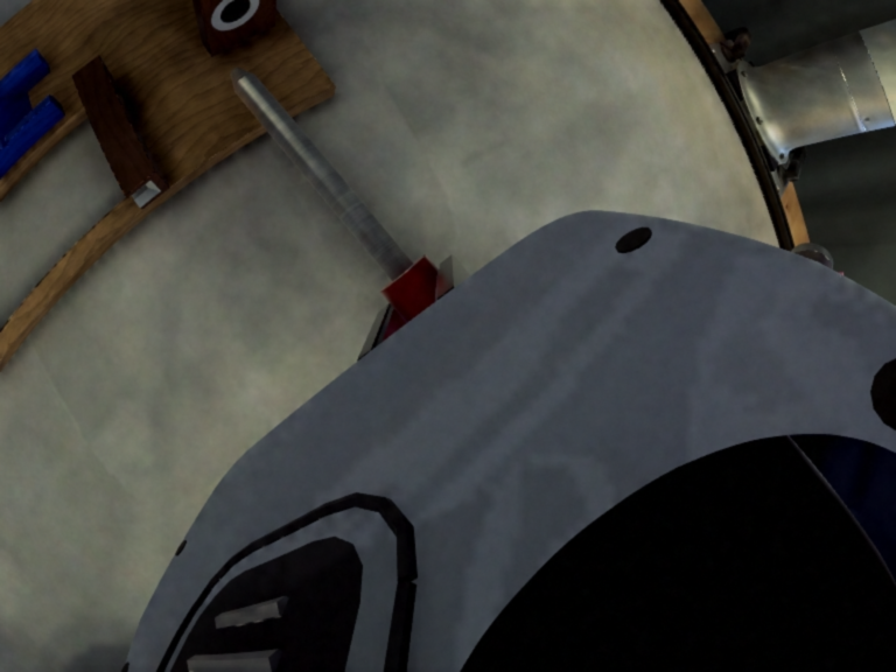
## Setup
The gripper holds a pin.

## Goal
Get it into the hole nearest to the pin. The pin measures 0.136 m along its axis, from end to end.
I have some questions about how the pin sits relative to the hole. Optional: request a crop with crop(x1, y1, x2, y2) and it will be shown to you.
crop(130, 0, 300, 170)
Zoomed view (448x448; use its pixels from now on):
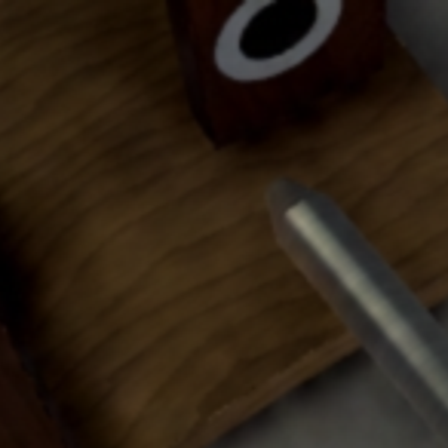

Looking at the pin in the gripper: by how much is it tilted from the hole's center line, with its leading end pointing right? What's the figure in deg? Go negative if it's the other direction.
-4

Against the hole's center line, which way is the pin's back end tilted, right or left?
Right

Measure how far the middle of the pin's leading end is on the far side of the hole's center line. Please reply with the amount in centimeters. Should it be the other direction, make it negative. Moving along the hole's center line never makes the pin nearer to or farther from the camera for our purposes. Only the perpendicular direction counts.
-0.63

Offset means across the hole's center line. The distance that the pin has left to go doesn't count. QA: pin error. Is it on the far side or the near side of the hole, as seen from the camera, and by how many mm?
Near side, 6.3 mm
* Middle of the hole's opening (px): (278, 28)
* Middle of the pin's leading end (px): (275, 186)
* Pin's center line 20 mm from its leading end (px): (351, 276)
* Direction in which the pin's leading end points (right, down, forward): [-0.62, -0.74, -0.26]
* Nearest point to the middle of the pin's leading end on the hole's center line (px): (367, 149)
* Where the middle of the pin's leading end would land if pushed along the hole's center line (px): (190, 60)
